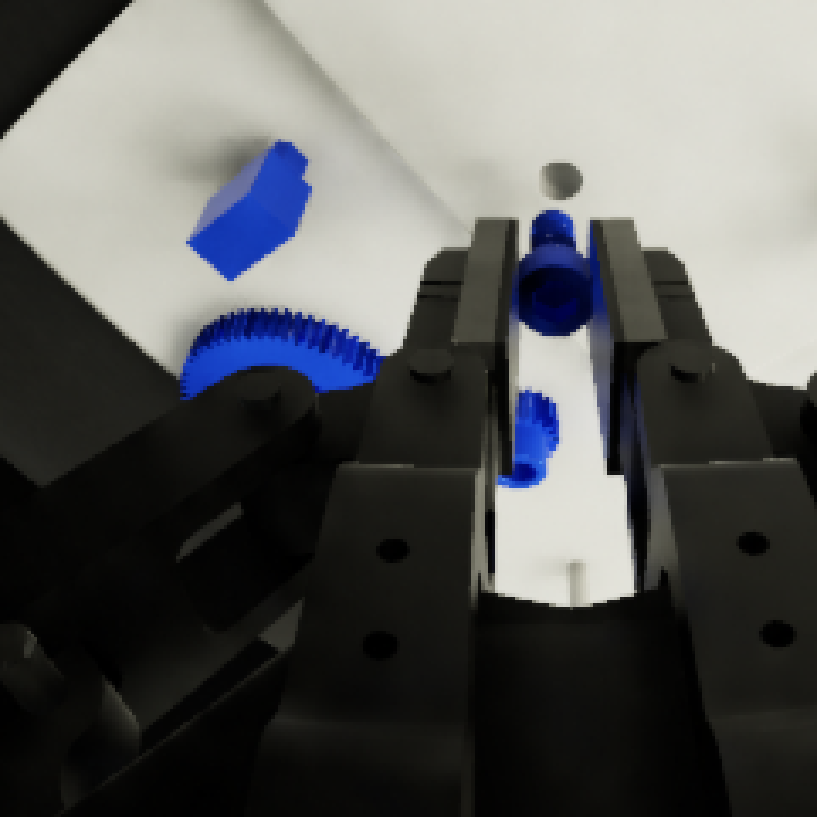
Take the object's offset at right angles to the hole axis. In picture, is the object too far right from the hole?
No

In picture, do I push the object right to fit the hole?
Yes

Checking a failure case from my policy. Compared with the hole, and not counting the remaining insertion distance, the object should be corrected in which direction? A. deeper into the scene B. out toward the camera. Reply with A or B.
B

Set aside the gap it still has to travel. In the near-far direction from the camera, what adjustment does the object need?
Move it nearer the camera.

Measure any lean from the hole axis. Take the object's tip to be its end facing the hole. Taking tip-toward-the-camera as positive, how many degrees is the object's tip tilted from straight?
-15 degrees

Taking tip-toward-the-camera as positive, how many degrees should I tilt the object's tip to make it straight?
15 degrees
